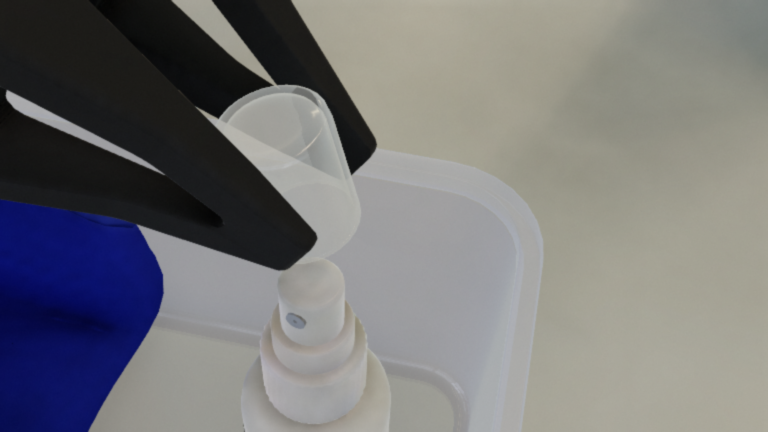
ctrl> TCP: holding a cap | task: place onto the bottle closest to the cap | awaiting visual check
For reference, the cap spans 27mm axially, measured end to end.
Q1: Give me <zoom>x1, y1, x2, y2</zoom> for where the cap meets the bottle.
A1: <zoom>130, 40, 450, 360</zoom>
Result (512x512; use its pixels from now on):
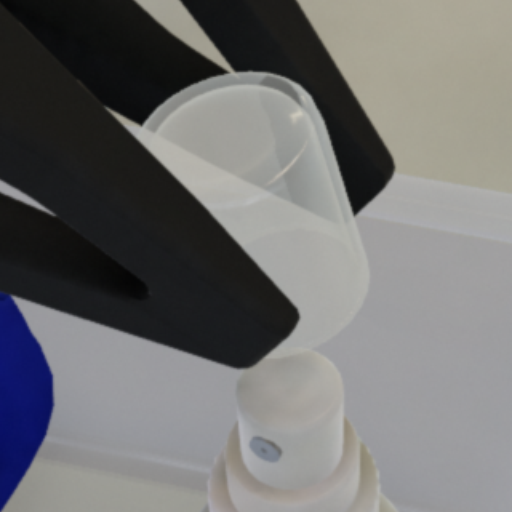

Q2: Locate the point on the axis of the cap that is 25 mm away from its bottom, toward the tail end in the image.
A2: (227, 144)

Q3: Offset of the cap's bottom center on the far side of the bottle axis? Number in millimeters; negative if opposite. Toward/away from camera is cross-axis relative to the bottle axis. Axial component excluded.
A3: 5

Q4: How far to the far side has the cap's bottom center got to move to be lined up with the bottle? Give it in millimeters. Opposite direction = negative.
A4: -5

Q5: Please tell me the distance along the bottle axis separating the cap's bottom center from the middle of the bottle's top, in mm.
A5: 12 mm

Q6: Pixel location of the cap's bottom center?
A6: (284, 290)

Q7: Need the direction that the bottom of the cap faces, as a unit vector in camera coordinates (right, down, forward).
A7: [0.18, 0.64, 0.74]

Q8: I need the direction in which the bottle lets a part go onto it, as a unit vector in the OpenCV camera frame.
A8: [-0.03, 0.65, 0.76]

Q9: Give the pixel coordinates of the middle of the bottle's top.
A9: (289, 385)

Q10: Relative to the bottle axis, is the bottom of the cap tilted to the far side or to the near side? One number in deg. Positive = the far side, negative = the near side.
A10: -2

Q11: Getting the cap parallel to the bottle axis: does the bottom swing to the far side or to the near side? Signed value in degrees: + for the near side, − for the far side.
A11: -2

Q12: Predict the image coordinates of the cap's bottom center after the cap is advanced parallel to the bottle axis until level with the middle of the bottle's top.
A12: (286, 352)

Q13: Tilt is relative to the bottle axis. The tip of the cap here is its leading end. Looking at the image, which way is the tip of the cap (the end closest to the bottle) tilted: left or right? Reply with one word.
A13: right

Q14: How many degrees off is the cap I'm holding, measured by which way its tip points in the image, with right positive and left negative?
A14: 12°
